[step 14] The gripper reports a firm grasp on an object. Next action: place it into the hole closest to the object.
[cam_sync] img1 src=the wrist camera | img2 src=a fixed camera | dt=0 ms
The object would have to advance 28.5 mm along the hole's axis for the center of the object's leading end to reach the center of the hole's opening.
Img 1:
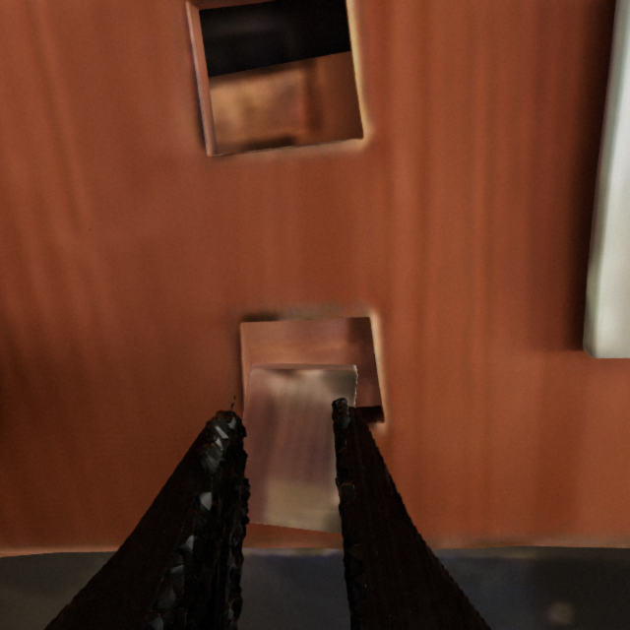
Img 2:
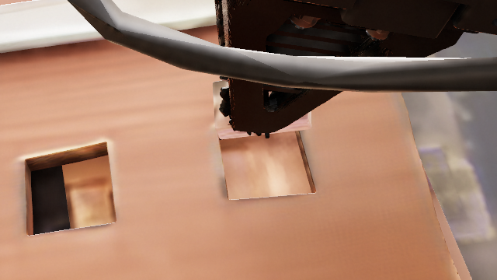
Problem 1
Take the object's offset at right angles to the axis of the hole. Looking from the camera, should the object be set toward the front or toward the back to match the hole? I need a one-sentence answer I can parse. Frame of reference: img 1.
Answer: It should be set toward the front.

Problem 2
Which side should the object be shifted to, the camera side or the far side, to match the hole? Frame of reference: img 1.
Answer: The camera side, 0.7 mm.

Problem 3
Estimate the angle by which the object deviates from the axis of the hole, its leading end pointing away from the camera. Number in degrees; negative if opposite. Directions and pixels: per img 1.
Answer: 12

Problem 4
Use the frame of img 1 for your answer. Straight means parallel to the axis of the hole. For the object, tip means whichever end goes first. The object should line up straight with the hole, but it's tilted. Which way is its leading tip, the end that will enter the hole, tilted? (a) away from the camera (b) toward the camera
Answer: a
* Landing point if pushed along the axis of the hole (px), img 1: (307, 376)
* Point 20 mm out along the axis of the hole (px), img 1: (300, 414)
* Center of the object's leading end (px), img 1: (295, 438)
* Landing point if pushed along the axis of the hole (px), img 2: (265, 157)
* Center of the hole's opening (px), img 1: (307, 374)
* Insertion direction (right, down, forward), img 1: [0.07, -0.34, 0.94]
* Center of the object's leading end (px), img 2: (263, 110)
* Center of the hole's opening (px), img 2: (263, 157)
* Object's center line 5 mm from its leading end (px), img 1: (293, 447)
